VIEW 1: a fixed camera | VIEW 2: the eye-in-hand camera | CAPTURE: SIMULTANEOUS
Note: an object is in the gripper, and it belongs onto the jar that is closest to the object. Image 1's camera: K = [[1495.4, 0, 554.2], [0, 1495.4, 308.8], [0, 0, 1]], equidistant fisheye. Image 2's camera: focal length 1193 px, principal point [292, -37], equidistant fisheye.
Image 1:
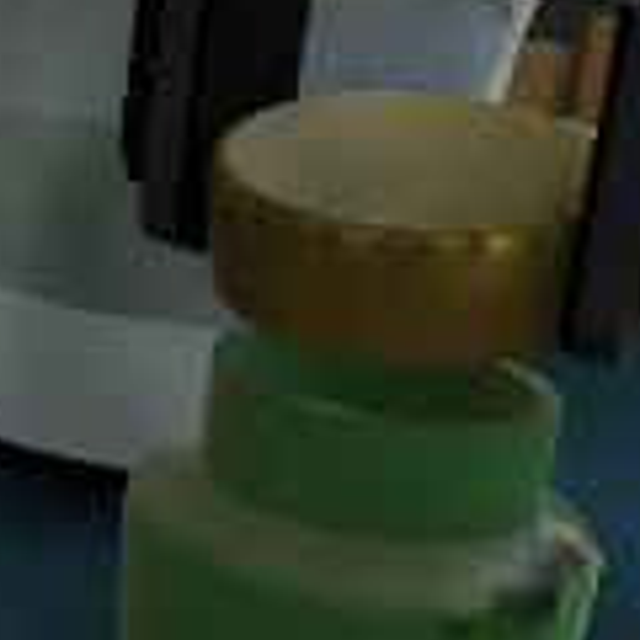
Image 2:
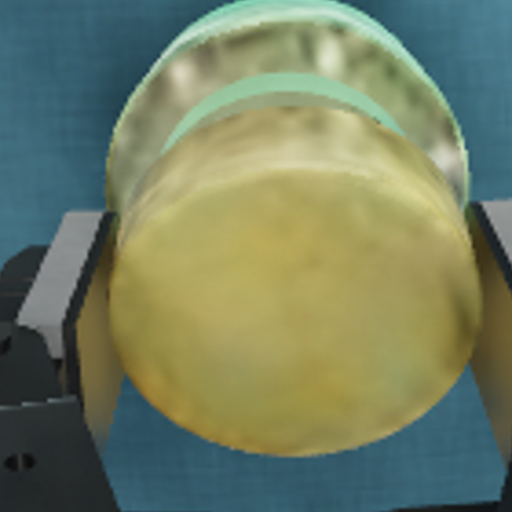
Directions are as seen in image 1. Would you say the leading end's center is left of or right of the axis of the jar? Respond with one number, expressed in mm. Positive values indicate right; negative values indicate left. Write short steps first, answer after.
Leading end at [412, 273], jar at [388, 371]
Gap along the axis ≈ 12.1 mm
Pushed straight on, it lands at [395, 372]
Its miss has a component of 6.8 px right
Scale that way ≈ 8.45 px/mm
Offset = 6.8 / 8.45 = 0.8 mm
=> +0.8
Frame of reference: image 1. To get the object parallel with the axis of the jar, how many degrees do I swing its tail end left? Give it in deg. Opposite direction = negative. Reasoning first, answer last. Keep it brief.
Leading end at [412, 273]
10 mm back along its center line: [417, 193]
If it were straight, that would be at [426, 189]
The difference has a component of 8.6 px left
At about 8.71 px/mm, that's 8.6 / 8.71 = 1.0 mm
Its tail end leans asin(1.0 / 10) = 6° that way, so its leading end points right
=> -6
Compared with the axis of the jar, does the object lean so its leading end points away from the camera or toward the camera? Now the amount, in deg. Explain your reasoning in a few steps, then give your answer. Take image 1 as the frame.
If it were straight, the object would be seen about 79° from end-on
It's seen about 66° from end-on
Its tail end leans 79 - 66 = 13° toward the camera, so its leading end points away from the camera
=> 13° away
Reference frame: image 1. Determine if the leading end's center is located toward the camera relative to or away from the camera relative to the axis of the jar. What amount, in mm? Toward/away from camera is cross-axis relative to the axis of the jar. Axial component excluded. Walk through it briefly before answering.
Image 1: leading end at [412, 273], jar at [388, 371]
Image 2: leading end at [293, 258], jar at [288, 233]
Let g be the gap along the axis, d the offset away from image 1's camera, and s the offset to the right in image 1
s ≈ 0.8 mm
In image 1 it looks 11.8 mm out along the axis: 0.97 g + 0.26 d = 11.8
In image 2 it looks 3.4 mm out along the axis: 0.33 g - 0.86 d - 0.38 s = 3.4
Solving: g = 12.1 mm, d = 0.3 mm
=> 0.3 mm away
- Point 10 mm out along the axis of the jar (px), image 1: [402, 290]
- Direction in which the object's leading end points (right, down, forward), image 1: [-0.10, 0.90, 0.43]
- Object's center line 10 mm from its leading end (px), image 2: [294, 303]
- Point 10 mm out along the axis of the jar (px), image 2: [288, 257]
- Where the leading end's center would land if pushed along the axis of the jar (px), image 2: [292, 228]
